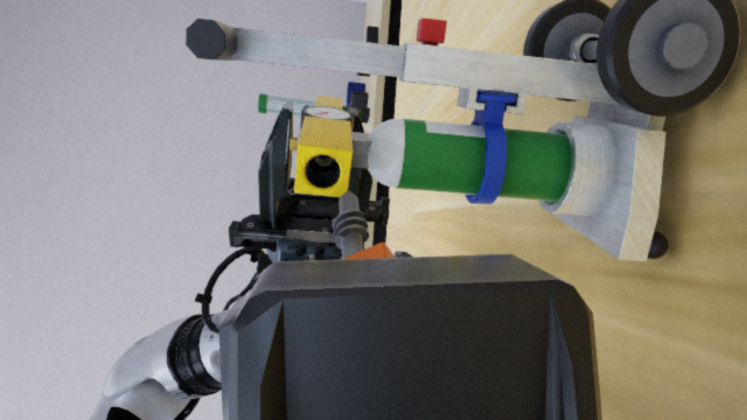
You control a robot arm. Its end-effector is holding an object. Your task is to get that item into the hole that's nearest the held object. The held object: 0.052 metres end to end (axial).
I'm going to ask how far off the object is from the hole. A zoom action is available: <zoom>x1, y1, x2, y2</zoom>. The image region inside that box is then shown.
<zoom>290, 130, 430, 270</zoom>
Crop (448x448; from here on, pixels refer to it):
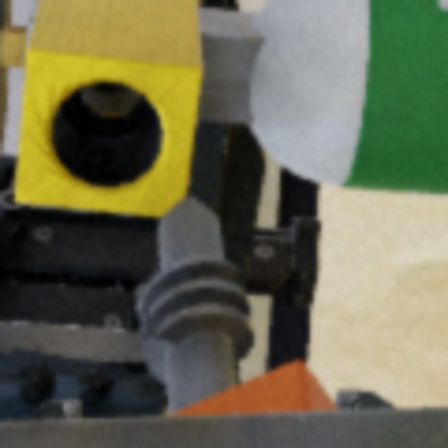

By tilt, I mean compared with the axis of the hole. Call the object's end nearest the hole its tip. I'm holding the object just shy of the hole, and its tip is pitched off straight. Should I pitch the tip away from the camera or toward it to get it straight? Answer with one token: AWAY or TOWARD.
AWAY

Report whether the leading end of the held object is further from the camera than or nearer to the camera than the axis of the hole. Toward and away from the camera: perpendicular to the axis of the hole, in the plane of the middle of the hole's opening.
further

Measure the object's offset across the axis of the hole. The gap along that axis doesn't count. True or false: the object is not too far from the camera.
False

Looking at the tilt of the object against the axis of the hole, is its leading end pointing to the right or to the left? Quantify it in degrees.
left, 1°
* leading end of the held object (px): (187, 204)
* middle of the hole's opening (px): (106, 136)
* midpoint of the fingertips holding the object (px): (209, 412)
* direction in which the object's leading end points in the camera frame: [-0.08, -0.64, 0.76]
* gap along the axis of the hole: 2.9 mm
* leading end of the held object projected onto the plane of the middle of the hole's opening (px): (186, 194)
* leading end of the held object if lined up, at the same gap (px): (105, 145)
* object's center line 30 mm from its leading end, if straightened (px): (195, 322)
